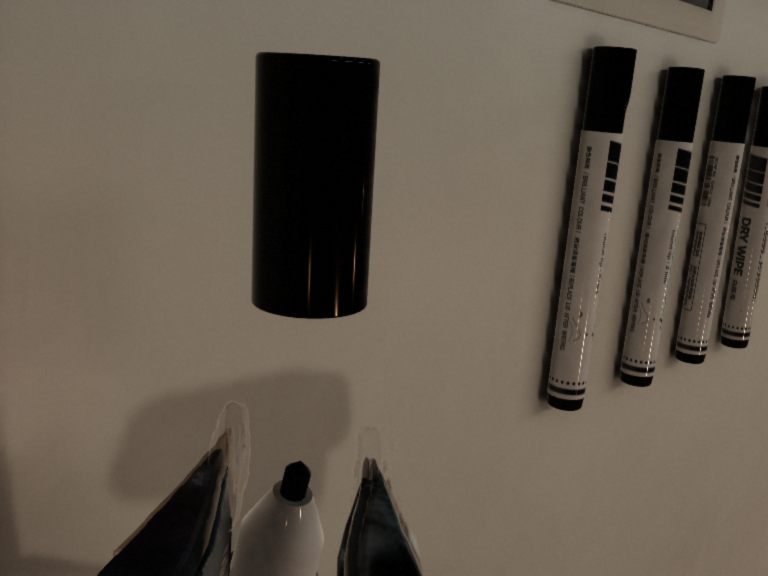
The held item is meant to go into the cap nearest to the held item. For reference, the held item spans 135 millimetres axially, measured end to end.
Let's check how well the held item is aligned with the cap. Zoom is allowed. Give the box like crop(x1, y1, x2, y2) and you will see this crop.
crop(20, 116, 480, 576)
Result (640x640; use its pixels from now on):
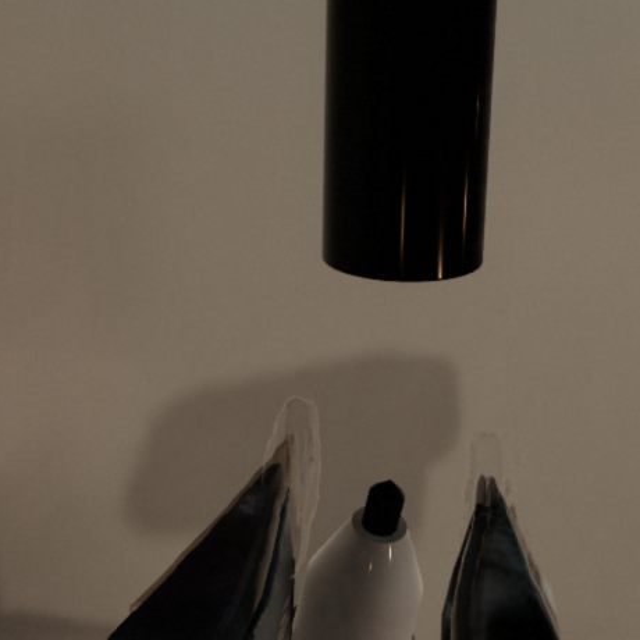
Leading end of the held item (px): (390, 479)
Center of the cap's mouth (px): (402, 259)
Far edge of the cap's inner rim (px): (403, 240)
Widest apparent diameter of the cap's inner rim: 145 px
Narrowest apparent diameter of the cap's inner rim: 40 px
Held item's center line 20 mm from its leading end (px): (354, 620)
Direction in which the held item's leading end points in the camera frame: [0.24, -0.88, -0.42]
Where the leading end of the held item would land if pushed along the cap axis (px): (399, 242)
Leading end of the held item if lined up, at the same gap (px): (393, 507)

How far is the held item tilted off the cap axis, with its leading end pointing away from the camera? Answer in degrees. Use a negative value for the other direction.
-11

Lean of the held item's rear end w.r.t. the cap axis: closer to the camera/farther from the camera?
Farther

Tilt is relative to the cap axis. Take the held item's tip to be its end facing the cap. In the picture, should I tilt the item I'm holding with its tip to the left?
Yes

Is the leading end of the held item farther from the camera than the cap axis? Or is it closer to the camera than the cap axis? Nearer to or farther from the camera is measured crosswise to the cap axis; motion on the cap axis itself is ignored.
Farther

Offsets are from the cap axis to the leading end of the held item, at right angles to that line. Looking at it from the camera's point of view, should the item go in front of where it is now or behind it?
front
